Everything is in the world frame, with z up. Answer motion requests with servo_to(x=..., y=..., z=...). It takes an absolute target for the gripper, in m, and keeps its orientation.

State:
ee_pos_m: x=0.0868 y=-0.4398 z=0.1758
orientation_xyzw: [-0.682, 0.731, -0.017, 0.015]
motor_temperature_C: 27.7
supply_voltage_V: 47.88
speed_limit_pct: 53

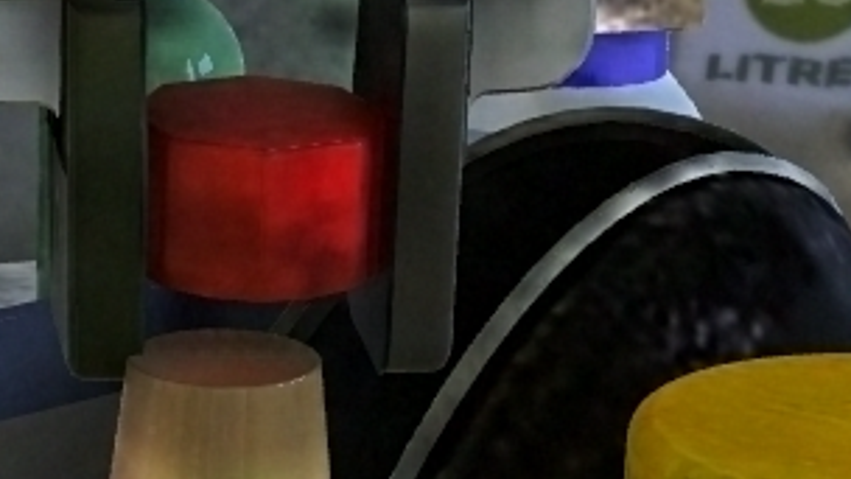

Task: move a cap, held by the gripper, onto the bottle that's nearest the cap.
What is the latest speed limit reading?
53%
